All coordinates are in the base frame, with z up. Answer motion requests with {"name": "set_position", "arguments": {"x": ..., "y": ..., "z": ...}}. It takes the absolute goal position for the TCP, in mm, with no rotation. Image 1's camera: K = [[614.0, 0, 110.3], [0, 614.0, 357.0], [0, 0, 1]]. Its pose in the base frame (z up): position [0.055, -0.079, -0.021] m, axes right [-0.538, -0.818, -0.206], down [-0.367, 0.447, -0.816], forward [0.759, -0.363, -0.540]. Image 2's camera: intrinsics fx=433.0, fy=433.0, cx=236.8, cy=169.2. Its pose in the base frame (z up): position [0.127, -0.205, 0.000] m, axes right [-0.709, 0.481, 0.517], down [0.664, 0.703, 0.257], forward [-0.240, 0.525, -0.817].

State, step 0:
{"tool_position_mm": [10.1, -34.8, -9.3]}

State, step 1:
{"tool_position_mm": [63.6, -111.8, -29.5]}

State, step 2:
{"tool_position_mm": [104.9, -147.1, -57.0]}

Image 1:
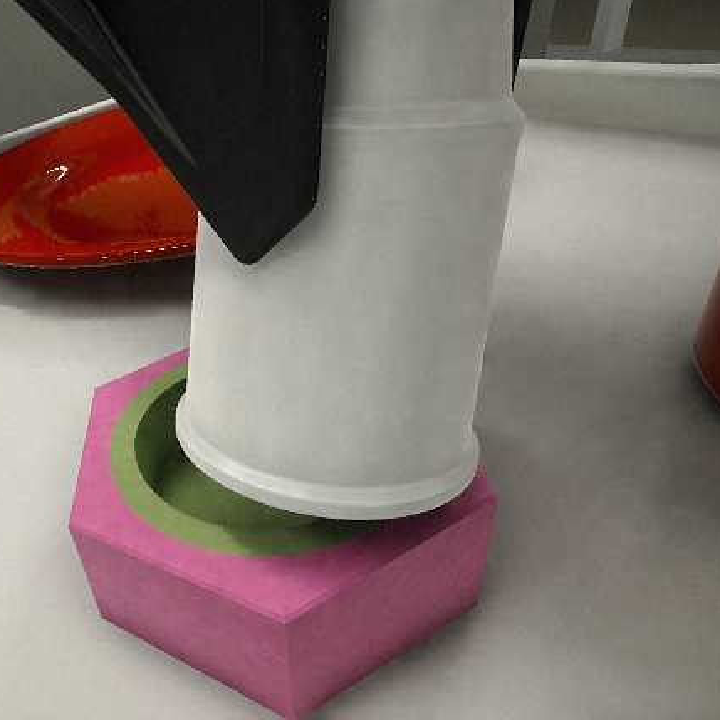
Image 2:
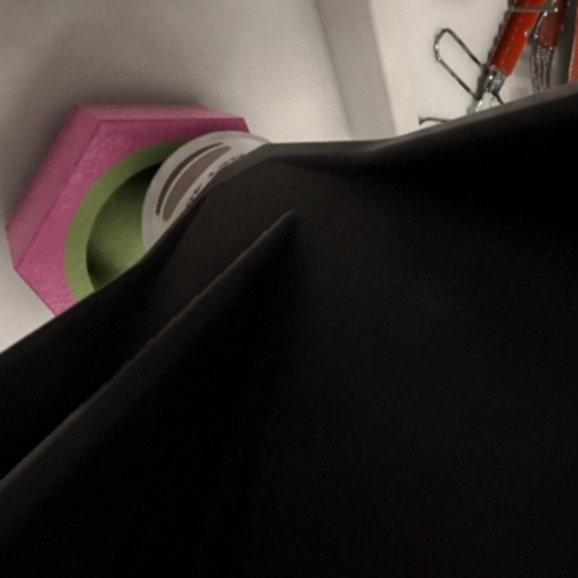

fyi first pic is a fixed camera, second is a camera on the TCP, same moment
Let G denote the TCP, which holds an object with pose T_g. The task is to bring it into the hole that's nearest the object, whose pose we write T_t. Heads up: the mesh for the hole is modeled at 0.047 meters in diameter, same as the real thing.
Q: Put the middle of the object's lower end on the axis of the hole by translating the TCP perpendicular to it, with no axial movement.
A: {"name": "set_position", "arguments": {"x": 119.4, "y": -147.1, "z": -57.0}}
